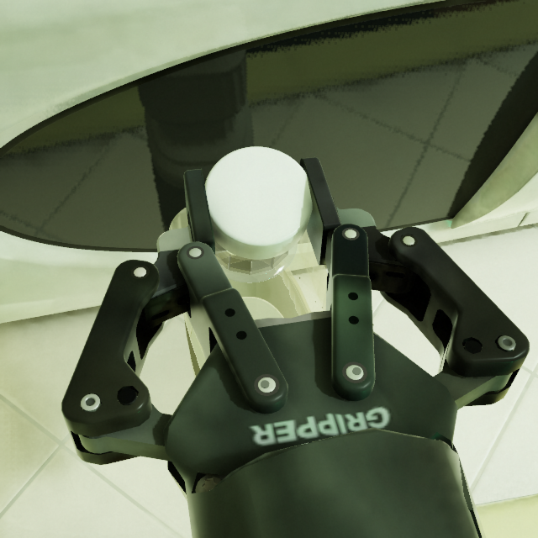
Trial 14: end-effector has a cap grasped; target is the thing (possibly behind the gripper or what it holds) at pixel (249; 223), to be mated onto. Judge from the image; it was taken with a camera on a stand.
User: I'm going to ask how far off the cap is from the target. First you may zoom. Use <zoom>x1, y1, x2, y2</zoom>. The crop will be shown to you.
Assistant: <zoom>180, 140, 340, 300</zoom>
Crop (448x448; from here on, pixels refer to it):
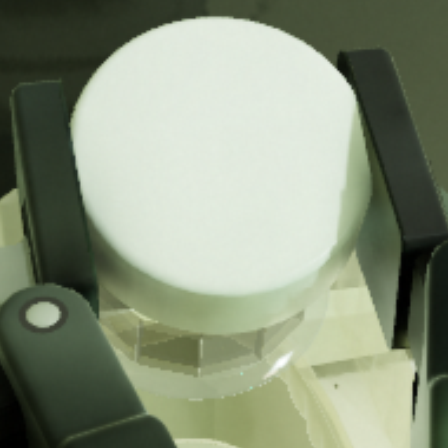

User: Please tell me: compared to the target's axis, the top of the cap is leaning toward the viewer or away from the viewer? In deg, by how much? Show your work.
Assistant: If it were straight, the cap would be seen about 34° from end-on
It's seen about 26° from end-on
Its top leans 34 - 26 = 8° toward the viewer, so its bottom points away from the viewer
Answer: 8° toward

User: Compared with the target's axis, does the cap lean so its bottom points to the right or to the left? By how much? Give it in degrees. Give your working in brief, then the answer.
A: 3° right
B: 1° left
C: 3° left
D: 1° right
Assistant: Bottom at (214, 195)
10 mm back along its center line: (220, 162)
If it were straight, that would be at (217, 152)
The difference has a component of 3.6 px to the right
At about 7.66 px/mm, that's 3.6 / 7.66 = 0.5 mm
Its top leans asin(0.5 / 10) = 3° that way, so its bottom points to the left
Answer: C
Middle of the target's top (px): (196, 232)
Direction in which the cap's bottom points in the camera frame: [-0.10, 0.35, 0.93]
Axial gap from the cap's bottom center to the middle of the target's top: 8.6 mm
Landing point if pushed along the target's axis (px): (211, 230)
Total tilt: 9°
